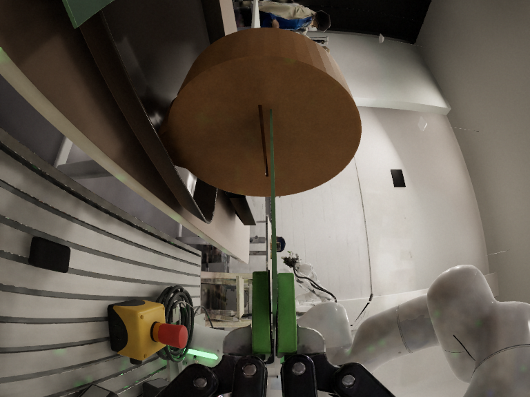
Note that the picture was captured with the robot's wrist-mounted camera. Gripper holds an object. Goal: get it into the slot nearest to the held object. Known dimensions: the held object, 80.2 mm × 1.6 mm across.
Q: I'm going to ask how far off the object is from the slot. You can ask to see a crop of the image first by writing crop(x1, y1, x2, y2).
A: crop(110, 50, 440, 380)
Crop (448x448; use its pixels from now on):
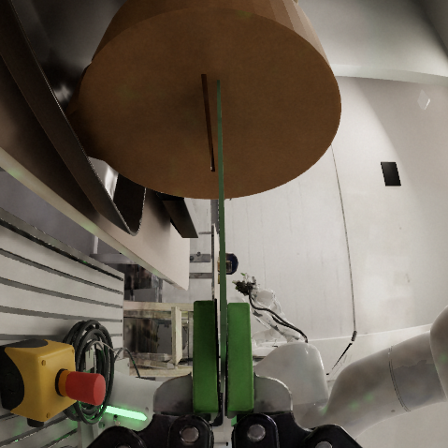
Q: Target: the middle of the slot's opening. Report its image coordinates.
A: (209, 130)
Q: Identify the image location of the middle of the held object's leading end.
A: (219, 145)
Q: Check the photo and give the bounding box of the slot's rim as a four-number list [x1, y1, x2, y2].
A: [201, 73, 215, 171]
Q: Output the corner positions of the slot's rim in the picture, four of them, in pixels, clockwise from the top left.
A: (201, 74), (206, 73), (215, 171), (211, 171)
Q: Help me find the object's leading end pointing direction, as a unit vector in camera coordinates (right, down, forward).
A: [0.01, -0.72, 0.70]
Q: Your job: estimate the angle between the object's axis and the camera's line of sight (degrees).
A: 36 degrees
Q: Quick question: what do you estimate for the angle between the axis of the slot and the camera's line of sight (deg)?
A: 46 degrees
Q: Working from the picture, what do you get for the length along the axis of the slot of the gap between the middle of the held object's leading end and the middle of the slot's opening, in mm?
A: 11.4 mm
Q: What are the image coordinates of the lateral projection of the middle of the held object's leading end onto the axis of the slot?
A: (208, 145)
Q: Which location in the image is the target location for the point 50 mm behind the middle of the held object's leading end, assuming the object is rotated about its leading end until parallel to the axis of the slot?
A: (219, 225)
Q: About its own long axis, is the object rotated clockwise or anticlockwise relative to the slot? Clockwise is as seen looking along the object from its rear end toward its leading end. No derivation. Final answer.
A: Clockwise
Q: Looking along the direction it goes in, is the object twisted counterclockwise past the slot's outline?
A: No.
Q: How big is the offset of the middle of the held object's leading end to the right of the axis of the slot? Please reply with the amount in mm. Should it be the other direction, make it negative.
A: 5.8
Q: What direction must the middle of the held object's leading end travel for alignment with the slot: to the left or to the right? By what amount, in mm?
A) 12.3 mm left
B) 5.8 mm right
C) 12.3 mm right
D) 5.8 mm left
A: D
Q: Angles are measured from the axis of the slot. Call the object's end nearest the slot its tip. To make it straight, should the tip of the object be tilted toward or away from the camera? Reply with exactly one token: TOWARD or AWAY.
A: TOWARD
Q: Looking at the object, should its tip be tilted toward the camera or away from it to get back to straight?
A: toward
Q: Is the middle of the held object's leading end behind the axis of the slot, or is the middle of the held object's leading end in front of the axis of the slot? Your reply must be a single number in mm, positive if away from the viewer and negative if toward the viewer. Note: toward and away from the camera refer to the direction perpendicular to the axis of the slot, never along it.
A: 0.1
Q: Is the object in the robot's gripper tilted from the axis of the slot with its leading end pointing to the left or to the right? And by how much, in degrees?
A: 0 degrees
